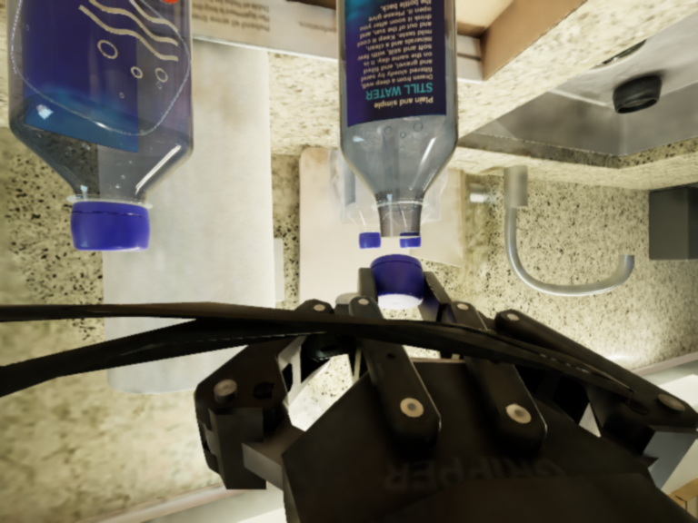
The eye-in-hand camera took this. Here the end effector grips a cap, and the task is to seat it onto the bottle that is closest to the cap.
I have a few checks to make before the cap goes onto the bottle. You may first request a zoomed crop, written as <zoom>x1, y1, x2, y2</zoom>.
<zoom>340, 200, 460, 320</zoom>
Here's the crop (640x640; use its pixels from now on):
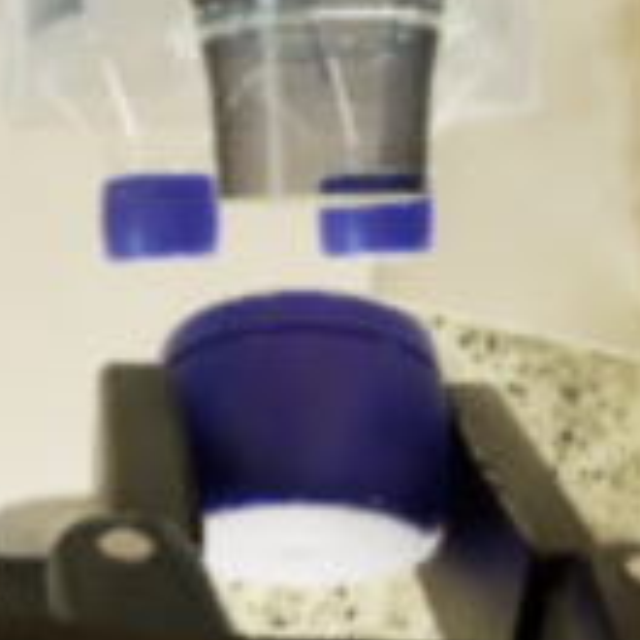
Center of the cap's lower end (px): (296, 351)
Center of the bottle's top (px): (321, 202)
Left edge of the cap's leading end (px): (159, 354)
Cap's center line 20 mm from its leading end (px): (299, 529)
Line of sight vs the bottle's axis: 87°
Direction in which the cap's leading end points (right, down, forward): [0.05, -0.89, 0.44]
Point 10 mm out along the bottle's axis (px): (323, 294)
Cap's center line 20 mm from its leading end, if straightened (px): (300, 538)
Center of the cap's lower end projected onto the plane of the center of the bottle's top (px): (293, 201)
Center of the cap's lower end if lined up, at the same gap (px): (324, 349)
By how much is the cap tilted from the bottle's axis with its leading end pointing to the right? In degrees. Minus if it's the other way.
0
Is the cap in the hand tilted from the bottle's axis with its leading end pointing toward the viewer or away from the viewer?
Away
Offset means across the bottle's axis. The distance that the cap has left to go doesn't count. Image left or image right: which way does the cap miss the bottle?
Image left
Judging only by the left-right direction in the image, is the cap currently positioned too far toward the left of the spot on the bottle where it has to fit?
Yes
